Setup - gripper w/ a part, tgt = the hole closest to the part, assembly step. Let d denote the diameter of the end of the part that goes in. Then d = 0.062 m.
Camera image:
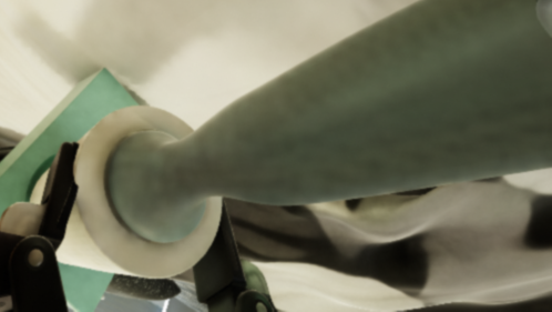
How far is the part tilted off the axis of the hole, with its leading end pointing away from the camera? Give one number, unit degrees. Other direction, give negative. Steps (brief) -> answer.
If it were straight, the part would be seen about 26° from end-on
It's seen about 17° from end-on
Its rear end leans 26 - 17 = 9° towards the camera, so its leading end points away from the camera
Answer: 9
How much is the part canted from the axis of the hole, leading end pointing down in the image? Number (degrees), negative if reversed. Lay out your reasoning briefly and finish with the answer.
Leading end at [79, 207]
50 mm back along its center line: [107, 197]
If it were straight, that would be at [122, 212]
The difference has a component of 12.9 px up in the image
At about 2.15 px/mm, that's 12.9 / 2.15 = 6.0 mm
Its rear end leans asin(6.0 / 50) = 7° that way, so its leading end points down in the image
Answer: 7
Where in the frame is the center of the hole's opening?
[73, 198]
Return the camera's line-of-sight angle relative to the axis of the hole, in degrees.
25°
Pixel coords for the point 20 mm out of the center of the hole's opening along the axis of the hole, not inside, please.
[87, 199]
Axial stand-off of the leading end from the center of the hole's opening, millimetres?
7.9 mm
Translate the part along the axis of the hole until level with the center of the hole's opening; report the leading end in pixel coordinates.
[73, 207]
